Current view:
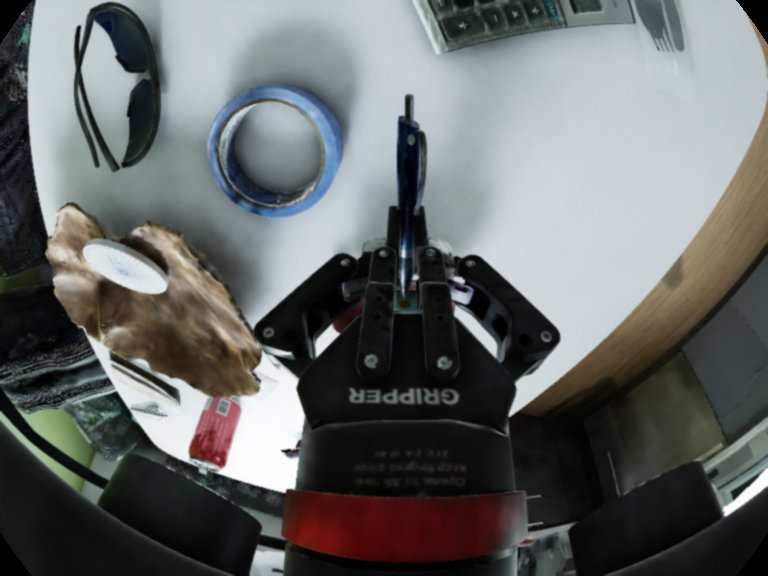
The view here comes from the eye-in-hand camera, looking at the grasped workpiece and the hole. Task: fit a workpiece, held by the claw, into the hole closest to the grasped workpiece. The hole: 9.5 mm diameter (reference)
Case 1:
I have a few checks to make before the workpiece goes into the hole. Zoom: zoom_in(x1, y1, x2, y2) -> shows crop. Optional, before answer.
zoom_in(350, 230, 450, 330)
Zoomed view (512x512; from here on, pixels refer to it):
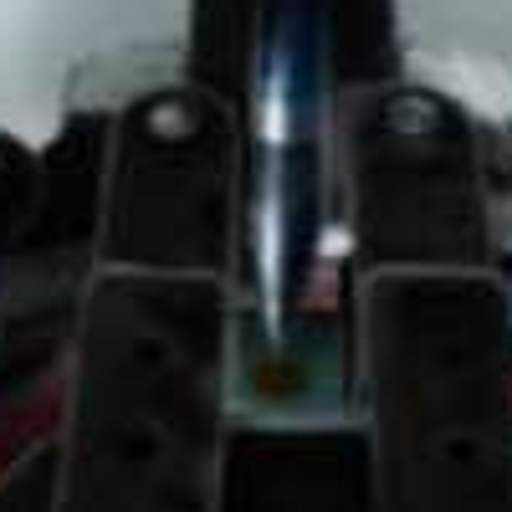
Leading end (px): [277, 355]
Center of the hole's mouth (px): [279, 379]
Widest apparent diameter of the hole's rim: 66 px
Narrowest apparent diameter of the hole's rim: 45 px
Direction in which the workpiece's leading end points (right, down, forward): [0.02, 0.67, 0.74]
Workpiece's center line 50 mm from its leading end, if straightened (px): [292, 50]
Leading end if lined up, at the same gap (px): [281, 354]
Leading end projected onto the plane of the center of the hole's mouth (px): [276, 379]

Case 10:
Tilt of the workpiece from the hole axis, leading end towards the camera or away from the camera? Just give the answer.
Away

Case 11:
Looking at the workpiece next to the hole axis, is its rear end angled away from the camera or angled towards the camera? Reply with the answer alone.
Towards
